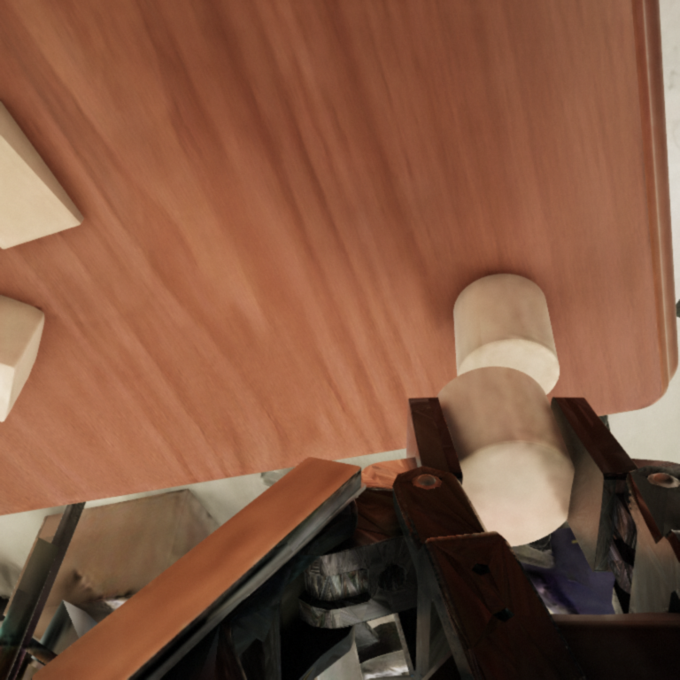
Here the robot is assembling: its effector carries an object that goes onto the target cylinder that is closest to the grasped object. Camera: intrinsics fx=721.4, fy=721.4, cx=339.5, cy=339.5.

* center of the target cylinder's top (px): [507, 376]
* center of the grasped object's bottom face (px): [488, 416]
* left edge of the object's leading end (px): [429, 425]
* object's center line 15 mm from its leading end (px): [499, 454]
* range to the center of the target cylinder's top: 21.3 cm
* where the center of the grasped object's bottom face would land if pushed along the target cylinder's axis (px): [479, 335]
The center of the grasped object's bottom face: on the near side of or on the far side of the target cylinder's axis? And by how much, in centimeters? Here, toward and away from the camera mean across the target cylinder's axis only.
1.75 cm to the near side
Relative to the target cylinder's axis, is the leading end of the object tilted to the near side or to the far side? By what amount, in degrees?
13° to the far side
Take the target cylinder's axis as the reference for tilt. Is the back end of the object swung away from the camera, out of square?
No
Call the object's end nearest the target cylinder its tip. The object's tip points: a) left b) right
a
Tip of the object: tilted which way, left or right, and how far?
6° to the left
